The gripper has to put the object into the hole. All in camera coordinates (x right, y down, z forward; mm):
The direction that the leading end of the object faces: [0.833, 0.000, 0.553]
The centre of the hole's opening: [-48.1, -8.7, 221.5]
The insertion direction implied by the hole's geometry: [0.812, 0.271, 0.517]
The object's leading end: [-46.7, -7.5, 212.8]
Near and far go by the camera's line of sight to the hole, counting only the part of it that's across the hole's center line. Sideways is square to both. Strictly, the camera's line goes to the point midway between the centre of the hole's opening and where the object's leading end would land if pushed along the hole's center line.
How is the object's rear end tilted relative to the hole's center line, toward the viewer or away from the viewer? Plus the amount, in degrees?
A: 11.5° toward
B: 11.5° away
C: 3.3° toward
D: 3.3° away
C
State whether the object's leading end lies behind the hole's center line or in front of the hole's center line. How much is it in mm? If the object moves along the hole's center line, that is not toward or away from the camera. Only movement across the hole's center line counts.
In front, 8.3 mm
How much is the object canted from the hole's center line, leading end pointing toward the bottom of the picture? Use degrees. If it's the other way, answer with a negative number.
-15.4
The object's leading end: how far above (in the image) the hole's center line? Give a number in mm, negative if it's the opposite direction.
-1.0
